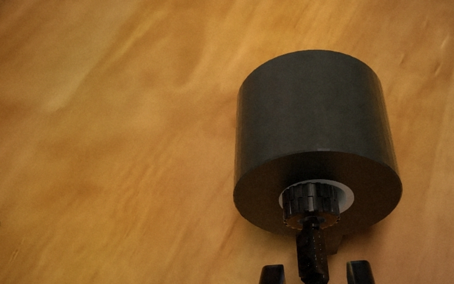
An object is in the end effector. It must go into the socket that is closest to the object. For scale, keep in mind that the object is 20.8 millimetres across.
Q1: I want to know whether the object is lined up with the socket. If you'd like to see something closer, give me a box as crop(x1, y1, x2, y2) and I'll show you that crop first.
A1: crop(220, 104, 400, 284)
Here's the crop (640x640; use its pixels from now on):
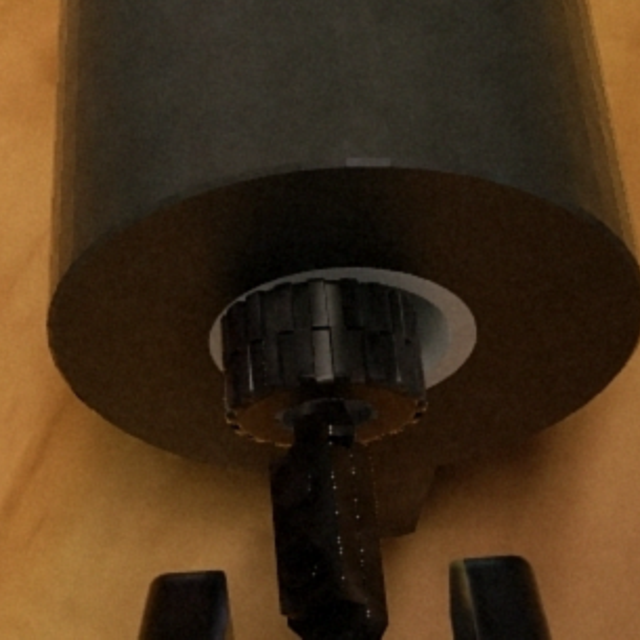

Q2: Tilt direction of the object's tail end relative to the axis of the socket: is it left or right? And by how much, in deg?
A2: right, 1.3 deg

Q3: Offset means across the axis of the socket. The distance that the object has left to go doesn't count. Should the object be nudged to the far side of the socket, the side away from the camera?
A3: Yes

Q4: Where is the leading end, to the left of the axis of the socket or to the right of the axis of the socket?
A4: left

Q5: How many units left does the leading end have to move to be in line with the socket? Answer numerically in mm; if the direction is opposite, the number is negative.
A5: -2.5

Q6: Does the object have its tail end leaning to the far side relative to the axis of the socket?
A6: yes
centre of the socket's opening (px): [341, 341]
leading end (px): [316, 315]
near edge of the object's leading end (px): [313, 274]
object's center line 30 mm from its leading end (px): [343, 595]
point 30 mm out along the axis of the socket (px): [361, 597]
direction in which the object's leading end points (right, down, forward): [-0.01, -0.87, 0.49]
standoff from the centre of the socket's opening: 1.9 mm
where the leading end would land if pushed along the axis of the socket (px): [315, 300]
